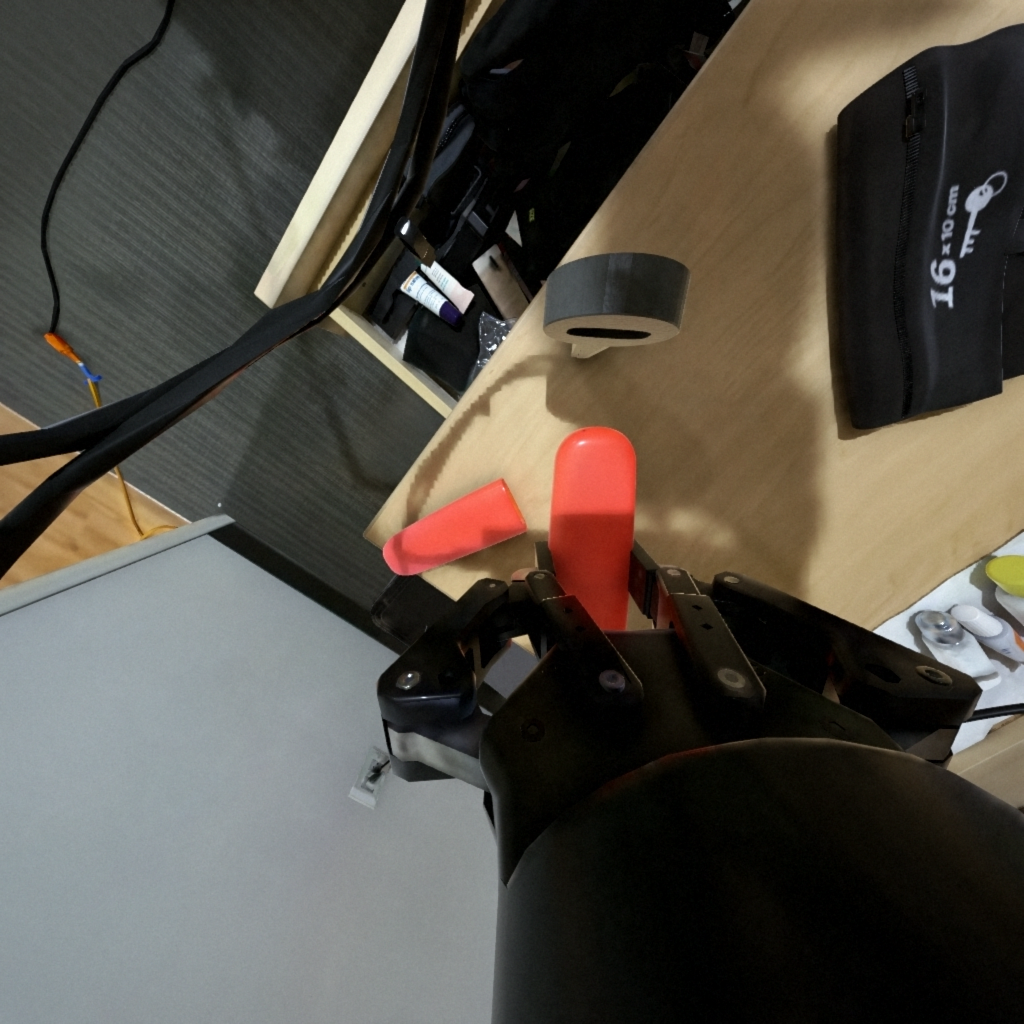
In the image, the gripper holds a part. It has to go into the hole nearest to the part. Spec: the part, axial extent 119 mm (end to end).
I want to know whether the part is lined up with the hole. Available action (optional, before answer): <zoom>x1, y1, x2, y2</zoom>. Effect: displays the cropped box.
<zoom>380, 280, 800, 700</zoom>
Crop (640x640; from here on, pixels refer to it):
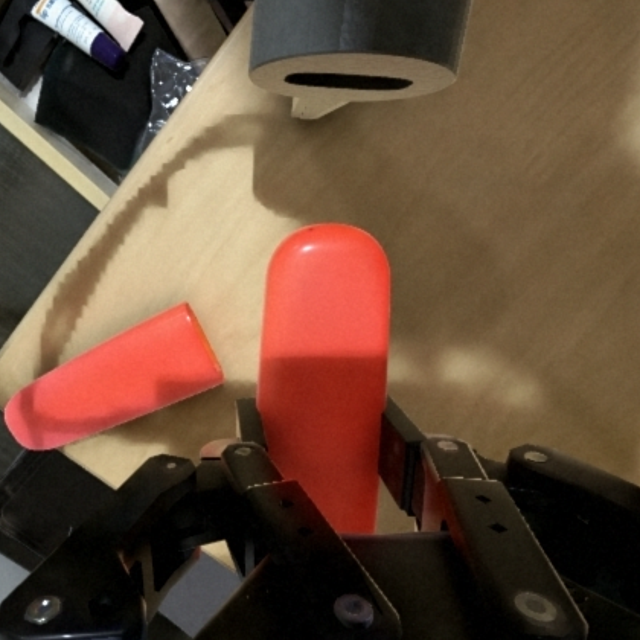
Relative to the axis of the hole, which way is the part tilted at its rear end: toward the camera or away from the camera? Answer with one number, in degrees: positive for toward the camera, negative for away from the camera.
0
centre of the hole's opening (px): [347, 81]
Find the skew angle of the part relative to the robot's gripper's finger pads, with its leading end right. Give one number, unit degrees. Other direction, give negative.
+2
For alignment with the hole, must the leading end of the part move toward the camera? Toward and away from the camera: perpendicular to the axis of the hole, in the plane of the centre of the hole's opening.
no
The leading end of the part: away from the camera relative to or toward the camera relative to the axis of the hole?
toward
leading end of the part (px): [329, 223]
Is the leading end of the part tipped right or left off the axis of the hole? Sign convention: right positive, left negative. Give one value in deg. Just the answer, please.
-5
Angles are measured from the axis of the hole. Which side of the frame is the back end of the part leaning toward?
Right
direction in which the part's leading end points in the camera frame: [-0.01, -0.96, -0.29]
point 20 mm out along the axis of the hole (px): [336, 156]
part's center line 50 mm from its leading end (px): [319, 385]
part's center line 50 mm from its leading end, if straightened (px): [306, 383]
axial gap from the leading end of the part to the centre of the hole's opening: 39.2 mm
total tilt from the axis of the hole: 5 degrees
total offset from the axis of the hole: 12.4 mm
